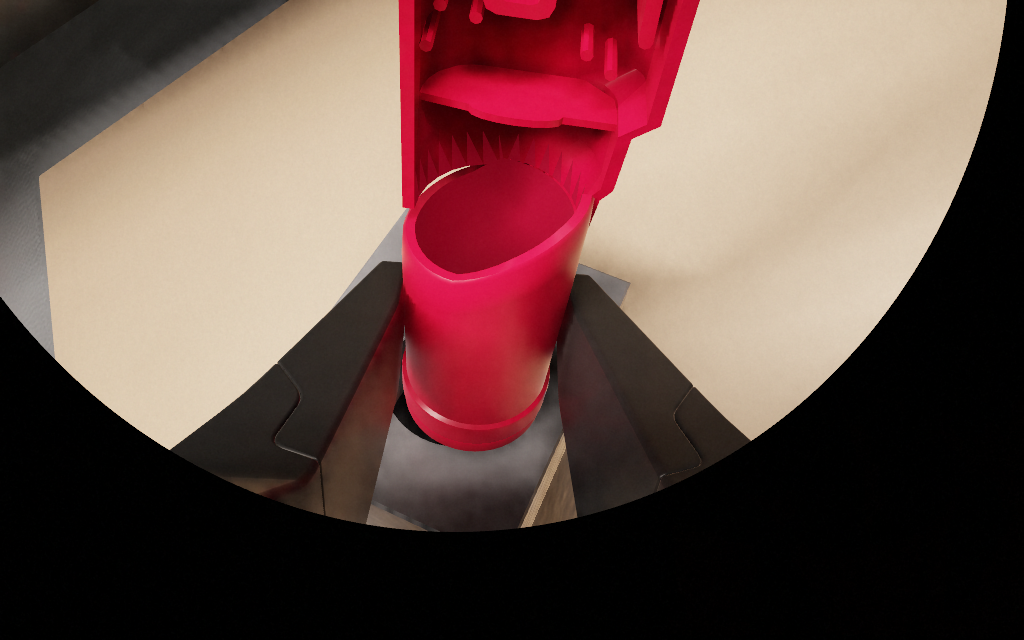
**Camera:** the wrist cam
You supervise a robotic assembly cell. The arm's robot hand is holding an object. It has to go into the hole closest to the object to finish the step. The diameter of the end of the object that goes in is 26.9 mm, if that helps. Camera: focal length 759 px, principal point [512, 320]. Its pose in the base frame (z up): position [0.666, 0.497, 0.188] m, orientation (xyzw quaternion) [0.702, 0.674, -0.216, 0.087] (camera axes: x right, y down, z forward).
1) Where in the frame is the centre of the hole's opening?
[459, 379]
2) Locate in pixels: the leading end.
[473, 391]
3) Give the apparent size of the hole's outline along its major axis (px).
148
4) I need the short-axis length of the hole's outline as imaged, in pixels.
126
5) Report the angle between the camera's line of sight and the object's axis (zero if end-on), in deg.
31
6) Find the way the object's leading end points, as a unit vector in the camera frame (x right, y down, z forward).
[-0.10, 0.59, 0.80]
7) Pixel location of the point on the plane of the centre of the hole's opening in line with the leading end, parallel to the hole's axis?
[473, 392]
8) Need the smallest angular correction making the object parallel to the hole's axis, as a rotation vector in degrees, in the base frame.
[1, 1, 0]
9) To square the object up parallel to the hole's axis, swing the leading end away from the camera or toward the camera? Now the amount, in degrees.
0 deg
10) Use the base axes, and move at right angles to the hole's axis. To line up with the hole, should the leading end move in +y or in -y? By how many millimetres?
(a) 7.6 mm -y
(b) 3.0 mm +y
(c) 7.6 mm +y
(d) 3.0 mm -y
d
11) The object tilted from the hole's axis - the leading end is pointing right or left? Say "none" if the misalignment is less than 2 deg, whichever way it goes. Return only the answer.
none
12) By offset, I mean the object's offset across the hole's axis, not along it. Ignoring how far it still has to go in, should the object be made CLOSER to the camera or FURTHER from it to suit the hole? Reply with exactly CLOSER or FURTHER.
FURTHER
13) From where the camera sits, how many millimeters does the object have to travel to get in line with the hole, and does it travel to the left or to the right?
2.9 mm, to the left
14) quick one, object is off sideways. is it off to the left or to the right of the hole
to the right
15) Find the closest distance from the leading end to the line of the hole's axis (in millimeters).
4.0
